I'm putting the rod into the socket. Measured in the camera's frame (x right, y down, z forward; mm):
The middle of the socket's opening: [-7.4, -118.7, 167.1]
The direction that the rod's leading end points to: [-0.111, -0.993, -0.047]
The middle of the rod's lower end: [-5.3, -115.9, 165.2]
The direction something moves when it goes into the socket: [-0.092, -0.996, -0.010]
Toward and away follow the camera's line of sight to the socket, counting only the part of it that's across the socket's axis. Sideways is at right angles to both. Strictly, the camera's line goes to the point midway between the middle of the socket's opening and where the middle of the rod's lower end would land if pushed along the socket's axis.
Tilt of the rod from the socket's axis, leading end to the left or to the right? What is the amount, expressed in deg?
1 deg left

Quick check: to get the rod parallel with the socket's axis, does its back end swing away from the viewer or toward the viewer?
Toward

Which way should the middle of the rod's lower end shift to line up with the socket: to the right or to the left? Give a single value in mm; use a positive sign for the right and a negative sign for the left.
-2

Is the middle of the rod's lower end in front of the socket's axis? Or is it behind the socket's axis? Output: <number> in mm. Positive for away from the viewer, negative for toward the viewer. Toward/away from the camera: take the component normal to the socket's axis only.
-2
